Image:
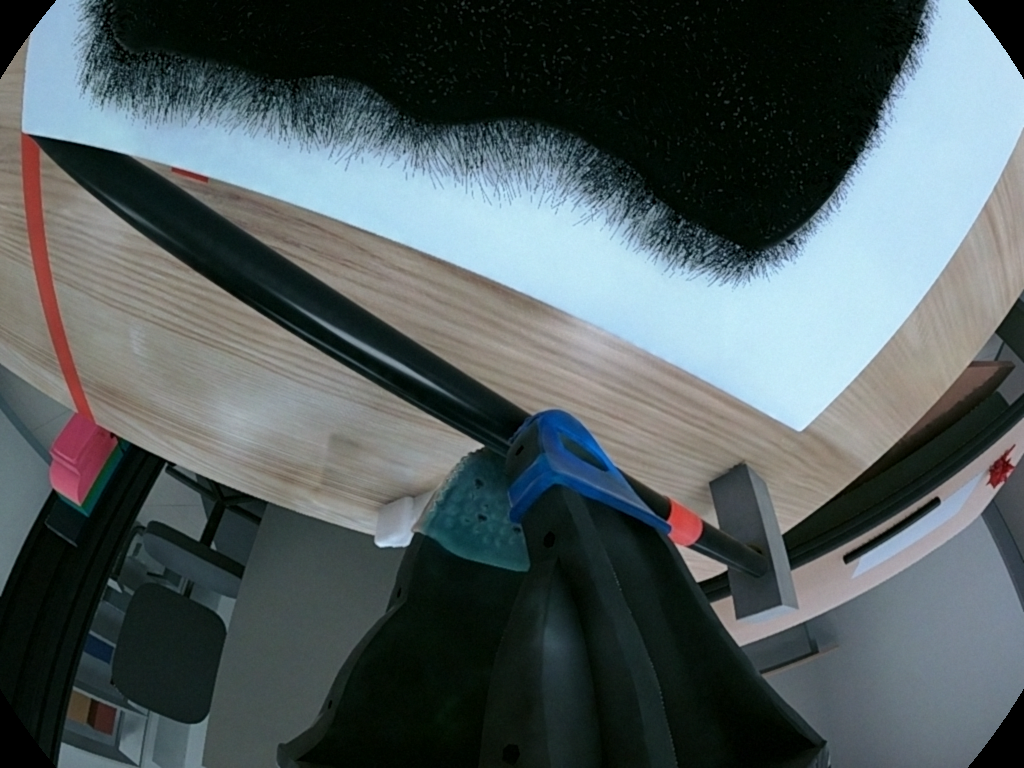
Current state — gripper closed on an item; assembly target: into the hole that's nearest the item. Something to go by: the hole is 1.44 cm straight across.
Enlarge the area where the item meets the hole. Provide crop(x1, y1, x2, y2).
crop(710, 530, 810, 630)
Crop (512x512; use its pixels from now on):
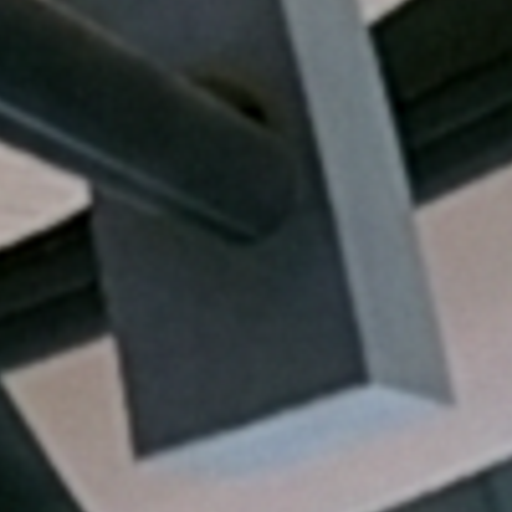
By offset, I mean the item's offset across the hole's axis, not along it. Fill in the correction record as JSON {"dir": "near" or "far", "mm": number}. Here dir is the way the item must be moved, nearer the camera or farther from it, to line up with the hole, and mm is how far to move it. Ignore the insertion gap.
{"dir": "far", "mm": 9.0}
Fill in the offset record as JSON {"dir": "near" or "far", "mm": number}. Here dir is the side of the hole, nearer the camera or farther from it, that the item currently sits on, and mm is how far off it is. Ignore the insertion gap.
{"dir": "near", "mm": 9.0}
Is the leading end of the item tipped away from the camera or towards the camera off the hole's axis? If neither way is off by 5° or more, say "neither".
neither
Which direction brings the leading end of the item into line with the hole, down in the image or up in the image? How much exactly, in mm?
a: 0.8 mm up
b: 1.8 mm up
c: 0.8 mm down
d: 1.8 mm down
b
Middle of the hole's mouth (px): (202, 146)
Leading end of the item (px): (251, 191)
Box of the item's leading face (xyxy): [198, 134, 305, 248]
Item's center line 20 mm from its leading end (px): (182, 155)
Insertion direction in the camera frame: [0.76, 0.48, 0.44]
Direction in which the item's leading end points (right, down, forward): [0.75, 0.49, 0.44]
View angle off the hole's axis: 23°
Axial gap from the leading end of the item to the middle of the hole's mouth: 4.2 mm
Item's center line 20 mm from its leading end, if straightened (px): (182, 157)
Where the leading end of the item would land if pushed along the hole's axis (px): (264, 197)
